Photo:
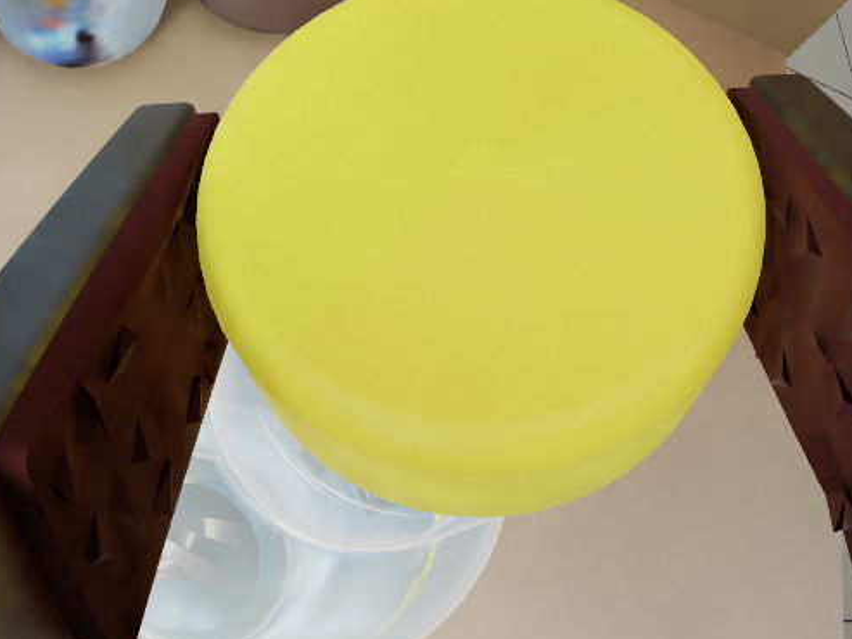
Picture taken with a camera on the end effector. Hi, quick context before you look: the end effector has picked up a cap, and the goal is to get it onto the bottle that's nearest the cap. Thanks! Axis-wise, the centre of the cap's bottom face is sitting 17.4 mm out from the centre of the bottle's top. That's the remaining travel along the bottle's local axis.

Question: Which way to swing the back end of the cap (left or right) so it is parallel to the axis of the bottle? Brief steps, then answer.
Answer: Leading end at [480, 276]
10 mm back along its center line: [481, 218]
If it were straight, that would be at [535, 222]
The difference has a component of 50.2 px left
At about 12.56 px/mm, that's 50.2 / 12.56 = 4.0 mm
Its back end leans asin(4.0 / 10) = 24° that way, so its leading end points right
Answer: right
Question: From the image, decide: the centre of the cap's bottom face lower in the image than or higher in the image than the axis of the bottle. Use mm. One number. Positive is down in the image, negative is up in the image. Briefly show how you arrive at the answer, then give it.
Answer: Leading end at [480, 276], bottle at [412, 352]
Gap along the axis ≈ 17.4 mm
Pushed straight on, it lands at [409, 345]
Its miss has a component of 6.3 px up in the image
Scale that way ≈ 9.32 px/mm
Offset = 6.3 / 9.32 = 0.7 mm
Answer: -0.7
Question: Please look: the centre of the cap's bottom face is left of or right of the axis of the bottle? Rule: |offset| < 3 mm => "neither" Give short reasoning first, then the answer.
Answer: Leading end at [480, 276], bottle at [412, 352]
Gap along the axis ≈ 17.4 mm
Pushed straight on, it lands at [409, 345]
Its miss has a component of 3.1 px left
Scale that way ≈ 9.56 px/mm
Offset = 3.1 / 9.56 = 0.3 mm
Answer: neither
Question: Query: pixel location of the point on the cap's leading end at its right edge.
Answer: [717, 270]
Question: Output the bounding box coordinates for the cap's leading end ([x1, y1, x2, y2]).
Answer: [241, 83, 718, 519]
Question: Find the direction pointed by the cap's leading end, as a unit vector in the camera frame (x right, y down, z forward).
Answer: [0.03, 0.56, 0.83]
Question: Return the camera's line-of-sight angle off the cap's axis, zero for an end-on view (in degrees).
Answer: 25°
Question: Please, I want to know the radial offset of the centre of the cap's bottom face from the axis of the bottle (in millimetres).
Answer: 0.7 mm
